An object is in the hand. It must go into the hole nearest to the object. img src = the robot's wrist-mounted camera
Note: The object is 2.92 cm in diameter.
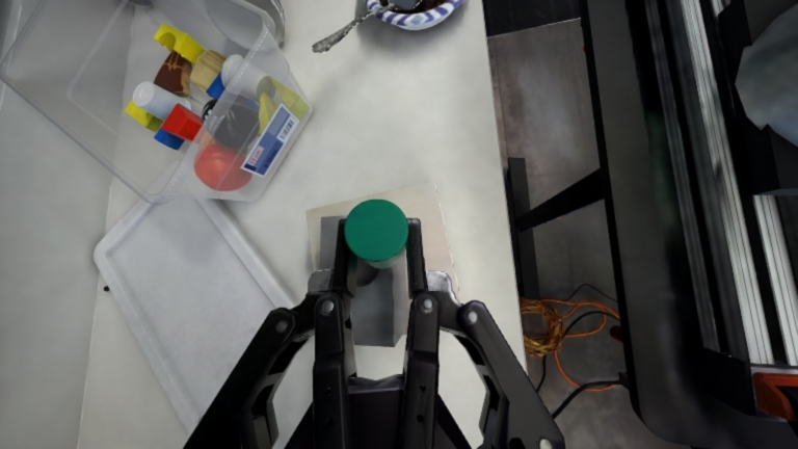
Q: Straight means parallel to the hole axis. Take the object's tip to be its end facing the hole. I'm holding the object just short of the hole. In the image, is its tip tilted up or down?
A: Down
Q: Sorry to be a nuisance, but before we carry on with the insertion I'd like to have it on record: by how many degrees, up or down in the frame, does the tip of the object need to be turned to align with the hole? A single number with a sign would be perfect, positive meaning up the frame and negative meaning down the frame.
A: +6°
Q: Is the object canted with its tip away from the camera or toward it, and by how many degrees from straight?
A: Tip away from the camera, 13°
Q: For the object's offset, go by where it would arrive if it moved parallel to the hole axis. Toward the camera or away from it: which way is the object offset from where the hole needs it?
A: Toward
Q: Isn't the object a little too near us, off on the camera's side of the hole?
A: Yes
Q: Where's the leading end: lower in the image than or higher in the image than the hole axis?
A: Higher
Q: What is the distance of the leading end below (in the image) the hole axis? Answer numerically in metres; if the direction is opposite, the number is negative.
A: -0.0120
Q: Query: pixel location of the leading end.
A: (382, 247)
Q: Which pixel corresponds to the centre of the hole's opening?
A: (357, 263)
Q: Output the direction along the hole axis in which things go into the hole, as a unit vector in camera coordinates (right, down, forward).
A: [0.20, 0.14, 0.97]
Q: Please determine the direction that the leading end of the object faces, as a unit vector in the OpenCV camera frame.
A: [-0.02, 0.23, 0.97]
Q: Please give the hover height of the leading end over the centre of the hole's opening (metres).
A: 0.0054 m
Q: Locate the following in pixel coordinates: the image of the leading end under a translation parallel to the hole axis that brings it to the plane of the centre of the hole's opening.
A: (384, 247)
